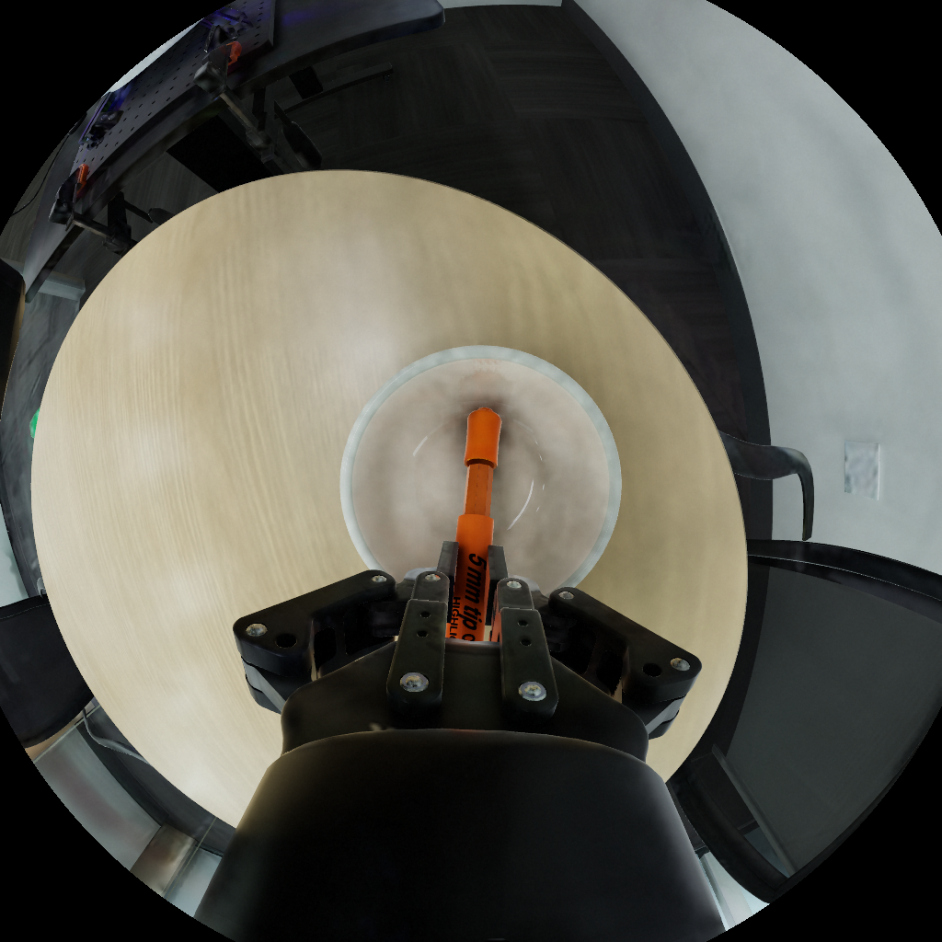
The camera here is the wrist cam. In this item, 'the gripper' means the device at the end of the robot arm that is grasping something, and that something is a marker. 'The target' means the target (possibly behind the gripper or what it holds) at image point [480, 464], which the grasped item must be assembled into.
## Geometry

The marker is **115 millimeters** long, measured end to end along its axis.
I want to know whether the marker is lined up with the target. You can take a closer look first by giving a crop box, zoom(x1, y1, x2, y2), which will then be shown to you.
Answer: zoom(410, 440, 520, 550)
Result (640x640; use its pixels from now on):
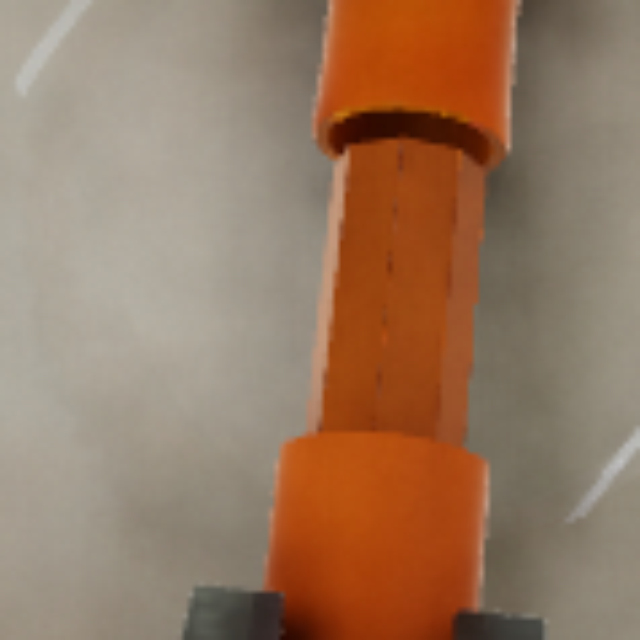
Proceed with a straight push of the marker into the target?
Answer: Yes. It's lined up and straight, so push it straight in.
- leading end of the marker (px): [410, 169]
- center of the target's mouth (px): [409, 144]
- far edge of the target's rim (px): [406, 177]
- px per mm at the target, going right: 11.3
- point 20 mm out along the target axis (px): [388, 356]
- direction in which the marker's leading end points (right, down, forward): [0.09, -0.92, 0.39]
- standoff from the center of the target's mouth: 2 mm
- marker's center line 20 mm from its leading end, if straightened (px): [389, 383]
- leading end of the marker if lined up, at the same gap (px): [407, 169]
